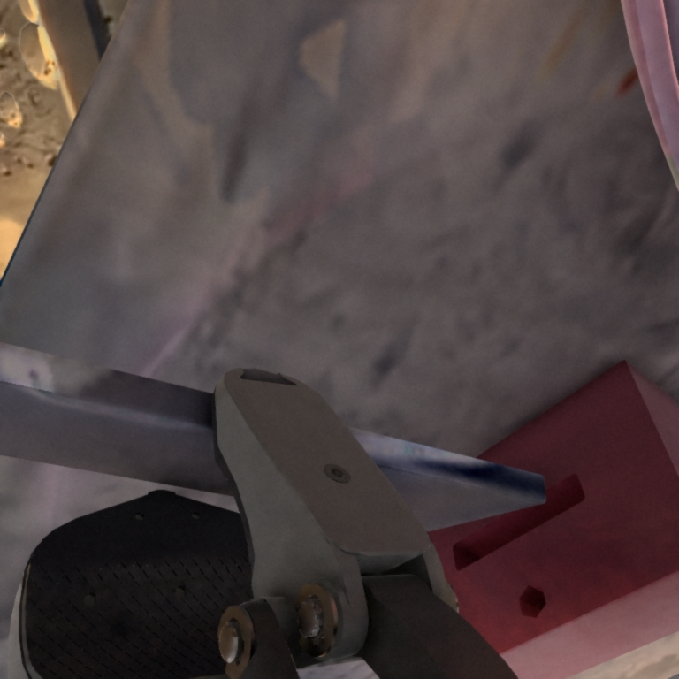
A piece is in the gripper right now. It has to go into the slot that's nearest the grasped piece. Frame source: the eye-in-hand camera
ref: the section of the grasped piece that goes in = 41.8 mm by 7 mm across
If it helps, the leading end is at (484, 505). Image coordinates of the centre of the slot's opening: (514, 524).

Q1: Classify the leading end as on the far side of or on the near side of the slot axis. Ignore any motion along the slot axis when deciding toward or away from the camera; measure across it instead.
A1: Near side

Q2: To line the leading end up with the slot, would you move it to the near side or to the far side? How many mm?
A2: 1.7 mm to the far side

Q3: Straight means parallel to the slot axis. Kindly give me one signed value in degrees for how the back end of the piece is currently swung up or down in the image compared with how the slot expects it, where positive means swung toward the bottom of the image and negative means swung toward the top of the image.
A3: +13°

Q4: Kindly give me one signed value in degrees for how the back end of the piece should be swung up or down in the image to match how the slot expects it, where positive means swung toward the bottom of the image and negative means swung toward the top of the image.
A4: -13°

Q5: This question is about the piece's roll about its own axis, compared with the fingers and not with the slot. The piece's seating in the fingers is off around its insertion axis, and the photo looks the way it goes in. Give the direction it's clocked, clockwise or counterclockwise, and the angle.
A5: clockwise, 18°

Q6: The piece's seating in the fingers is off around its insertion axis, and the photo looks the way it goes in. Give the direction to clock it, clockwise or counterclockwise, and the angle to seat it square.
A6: counterclockwise, 18°

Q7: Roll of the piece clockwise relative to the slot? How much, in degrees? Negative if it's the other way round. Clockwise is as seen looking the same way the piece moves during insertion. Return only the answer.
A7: +19

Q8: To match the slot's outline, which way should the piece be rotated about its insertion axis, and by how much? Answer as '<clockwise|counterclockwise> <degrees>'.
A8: counterclockwise 19
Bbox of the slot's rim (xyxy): [452, 471, 586, 572]
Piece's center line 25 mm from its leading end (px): (405, 488)
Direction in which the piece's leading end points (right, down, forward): [0.84, 0.27, 0.47]
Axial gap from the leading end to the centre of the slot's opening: 13.4 mm
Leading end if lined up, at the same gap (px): (479, 504)
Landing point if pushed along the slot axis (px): (519, 525)
